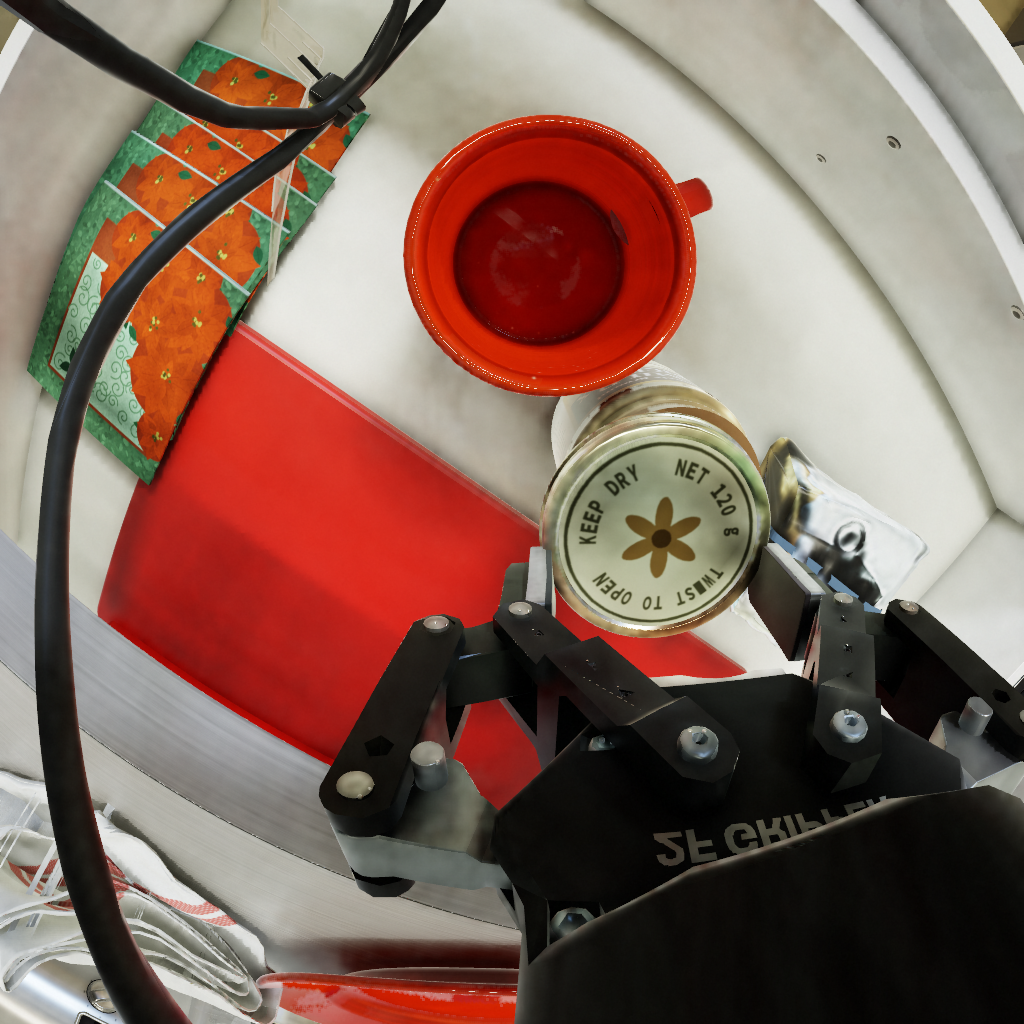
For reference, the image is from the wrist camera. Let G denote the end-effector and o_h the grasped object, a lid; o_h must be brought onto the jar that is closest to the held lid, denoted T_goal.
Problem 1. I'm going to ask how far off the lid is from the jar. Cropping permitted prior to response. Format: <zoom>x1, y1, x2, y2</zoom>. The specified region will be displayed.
<zoom>350, 250, 790, 690</zoom>
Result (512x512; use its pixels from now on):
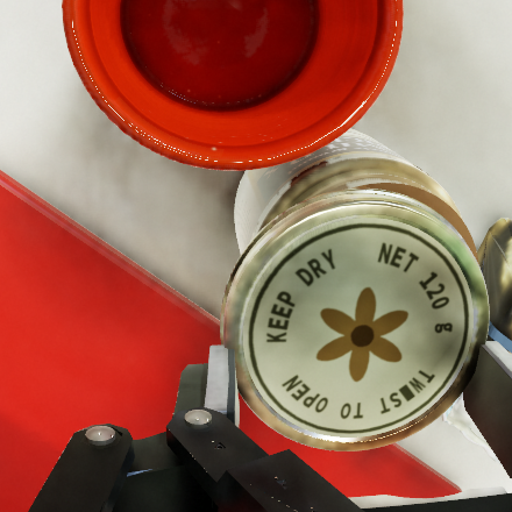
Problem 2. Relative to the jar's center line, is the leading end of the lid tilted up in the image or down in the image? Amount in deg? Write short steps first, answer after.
Leading end at (356, 324)
10 mm back along its center line: (363, 338)
If it were straight, that would be at (365, 341)
The difference has a component of 3.1 px up in the image
At about 3.48 px/mm, that's 3.1 / 3.48 = 0.9 mm
Its tail end leans asin(0.9 / 10) = 5° that way, so its leading end points down in the image
Answer: Down, 5°
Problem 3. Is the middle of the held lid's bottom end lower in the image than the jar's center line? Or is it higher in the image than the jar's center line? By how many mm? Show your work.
Leading end at (356, 324), jar at (377, 292)
Gap along the axis ≈ 16.6 mm
Pushed straight on, it lands at (342, 298)
Its miss has a component of 5.6 px down in the image
Scale that way ≈ 3.11 px/mm
Offset = 5.6 / 3.11 = 1.8 mm
Answer: Lower, 1.8 mm
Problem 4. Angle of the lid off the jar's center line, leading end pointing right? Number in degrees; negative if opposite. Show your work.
Leading end at (356, 324)
10 mm back along its center line: (363, 338)
If it were straight, that would be at (365, 341)
The difference has a component of 2.3 px left
At about 3.71 px/mm, that's 2.3 / 3.71 = 0.6 mm
Its tail end leans asin(0.6 / 10) = 3° that way, so its leading end points right
Answer: 3
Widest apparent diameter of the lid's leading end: 268 px
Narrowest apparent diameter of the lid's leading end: 245 px
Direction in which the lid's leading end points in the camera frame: [0.06, -0.35, 0.94]
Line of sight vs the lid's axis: 25°
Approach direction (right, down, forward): [0.00, -0.43, 0.90]
